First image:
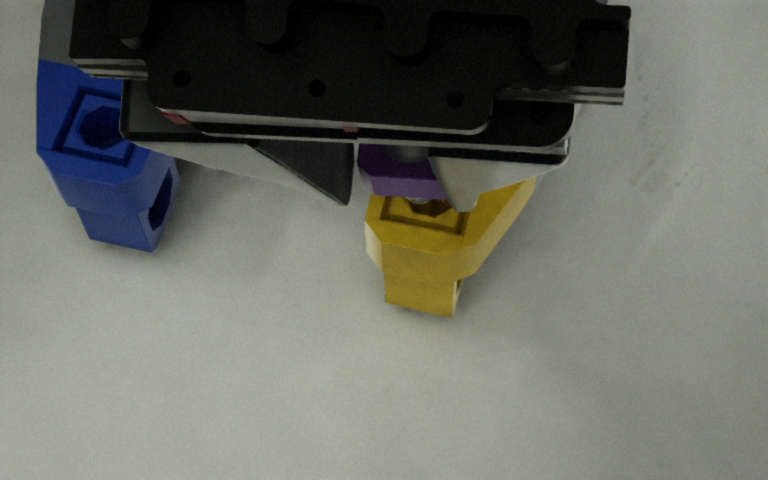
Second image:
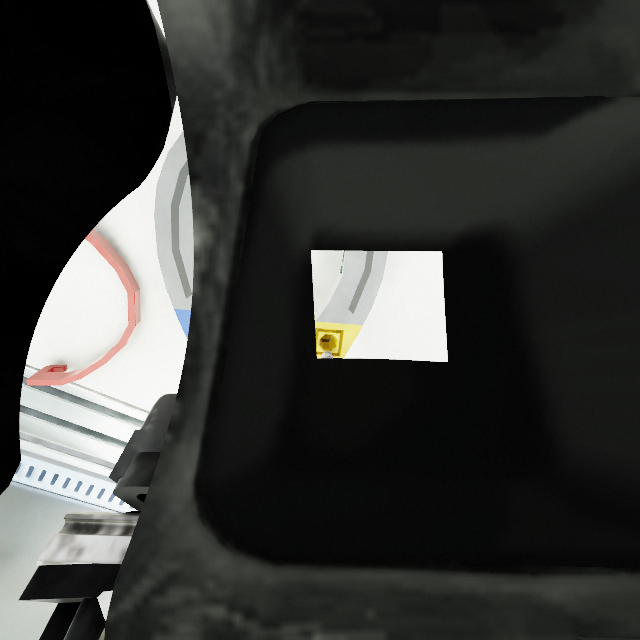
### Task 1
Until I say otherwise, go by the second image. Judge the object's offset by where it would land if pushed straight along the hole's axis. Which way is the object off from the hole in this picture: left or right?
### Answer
left
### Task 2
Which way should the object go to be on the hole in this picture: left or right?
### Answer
right
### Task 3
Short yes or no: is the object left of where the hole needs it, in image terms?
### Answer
Yes
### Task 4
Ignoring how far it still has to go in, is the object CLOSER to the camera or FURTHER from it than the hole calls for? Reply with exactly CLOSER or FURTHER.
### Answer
FURTHER
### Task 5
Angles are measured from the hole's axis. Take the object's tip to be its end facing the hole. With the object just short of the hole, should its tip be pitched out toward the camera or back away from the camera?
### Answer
Back away from the camera
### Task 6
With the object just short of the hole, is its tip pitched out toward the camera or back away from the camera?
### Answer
Out toward the camera
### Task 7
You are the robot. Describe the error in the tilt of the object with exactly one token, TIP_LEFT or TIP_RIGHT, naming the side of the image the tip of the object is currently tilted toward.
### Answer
TIP_RIGHT
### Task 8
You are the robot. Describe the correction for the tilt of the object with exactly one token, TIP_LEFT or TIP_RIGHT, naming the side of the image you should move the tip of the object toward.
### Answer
TIP_LEFT
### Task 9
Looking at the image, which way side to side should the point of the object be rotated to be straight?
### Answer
Left
